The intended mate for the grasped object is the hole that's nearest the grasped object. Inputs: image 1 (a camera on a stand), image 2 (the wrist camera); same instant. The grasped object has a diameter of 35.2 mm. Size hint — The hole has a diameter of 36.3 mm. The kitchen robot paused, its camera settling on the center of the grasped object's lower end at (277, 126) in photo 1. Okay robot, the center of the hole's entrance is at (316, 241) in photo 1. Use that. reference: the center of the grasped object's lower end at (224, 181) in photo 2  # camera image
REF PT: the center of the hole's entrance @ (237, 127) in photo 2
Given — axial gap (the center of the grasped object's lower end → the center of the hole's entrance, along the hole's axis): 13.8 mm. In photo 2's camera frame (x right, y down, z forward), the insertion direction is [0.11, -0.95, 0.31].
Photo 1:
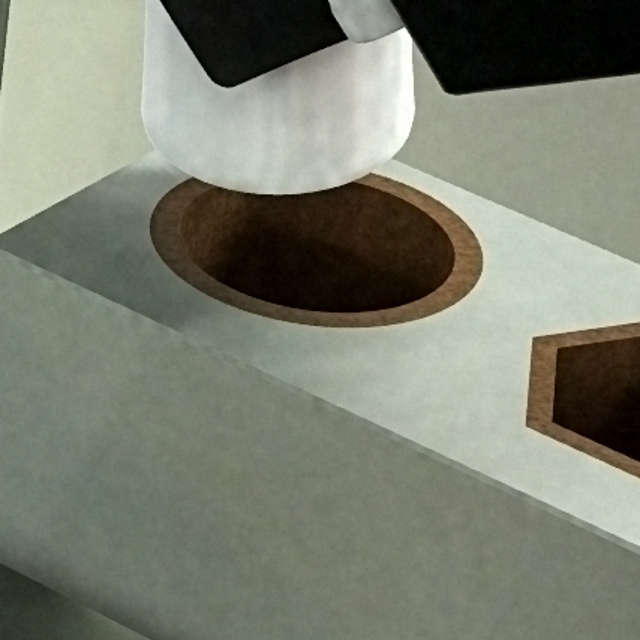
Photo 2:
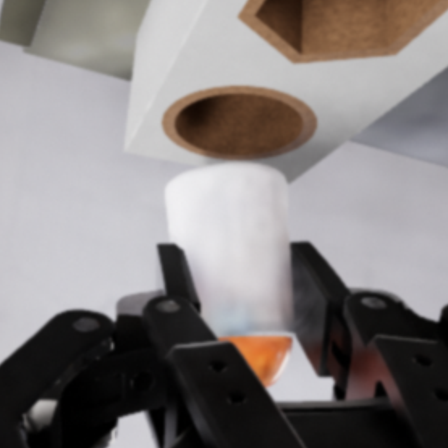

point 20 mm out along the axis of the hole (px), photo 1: (335, 105)
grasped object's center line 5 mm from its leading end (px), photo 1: (277, 93)
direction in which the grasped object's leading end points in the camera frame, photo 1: [0.01, 0.78, 0.62]
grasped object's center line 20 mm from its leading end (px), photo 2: (229, 247)
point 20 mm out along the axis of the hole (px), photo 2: (234, 191)
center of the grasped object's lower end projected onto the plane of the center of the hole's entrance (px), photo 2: (226, 139)
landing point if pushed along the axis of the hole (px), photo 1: (265, 218)
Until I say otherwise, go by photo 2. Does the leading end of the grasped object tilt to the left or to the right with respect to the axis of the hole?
left
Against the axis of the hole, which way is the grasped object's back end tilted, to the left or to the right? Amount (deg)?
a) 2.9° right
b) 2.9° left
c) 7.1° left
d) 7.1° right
d
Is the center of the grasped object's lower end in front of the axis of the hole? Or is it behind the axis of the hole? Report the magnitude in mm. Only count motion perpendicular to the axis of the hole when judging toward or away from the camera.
8 mm behind
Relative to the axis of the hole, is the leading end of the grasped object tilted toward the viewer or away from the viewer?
toward
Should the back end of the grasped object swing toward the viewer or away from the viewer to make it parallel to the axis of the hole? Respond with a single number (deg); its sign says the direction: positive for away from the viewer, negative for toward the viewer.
-4.7
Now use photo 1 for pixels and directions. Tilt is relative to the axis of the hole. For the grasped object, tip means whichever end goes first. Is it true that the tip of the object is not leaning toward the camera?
Yes
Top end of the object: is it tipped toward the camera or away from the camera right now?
toward
